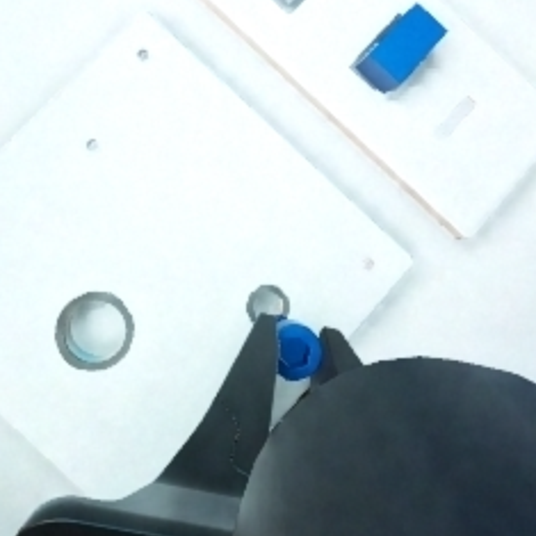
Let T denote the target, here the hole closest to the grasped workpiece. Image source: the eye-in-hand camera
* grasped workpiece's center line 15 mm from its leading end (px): x=286, y=339
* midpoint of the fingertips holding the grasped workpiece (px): x=288, y=335
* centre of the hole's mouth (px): x=268, y=307
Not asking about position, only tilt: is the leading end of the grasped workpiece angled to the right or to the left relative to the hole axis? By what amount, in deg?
left, 2.8°
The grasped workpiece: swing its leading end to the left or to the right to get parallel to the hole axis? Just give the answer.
right
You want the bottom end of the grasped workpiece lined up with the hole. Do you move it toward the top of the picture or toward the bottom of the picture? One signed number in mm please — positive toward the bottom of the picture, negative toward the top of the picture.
-5.4
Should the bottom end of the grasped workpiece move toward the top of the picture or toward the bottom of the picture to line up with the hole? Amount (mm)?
up, 5.4 mm
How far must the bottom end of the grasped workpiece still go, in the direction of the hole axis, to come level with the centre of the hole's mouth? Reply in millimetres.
Hard to tell when looking along the axis: roughly 0 to 13 mm. A side view would settle it.
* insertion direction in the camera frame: [-0.08, 0.08, 0.99]
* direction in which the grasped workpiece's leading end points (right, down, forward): [-0.13, 0.14, 0.98]
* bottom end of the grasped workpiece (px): x=278, y=330
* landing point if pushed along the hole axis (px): x=276, y=326
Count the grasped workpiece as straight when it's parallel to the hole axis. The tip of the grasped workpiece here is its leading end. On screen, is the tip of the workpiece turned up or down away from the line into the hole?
down
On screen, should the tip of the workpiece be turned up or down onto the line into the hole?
up
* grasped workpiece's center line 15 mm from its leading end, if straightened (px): x=283, y=343
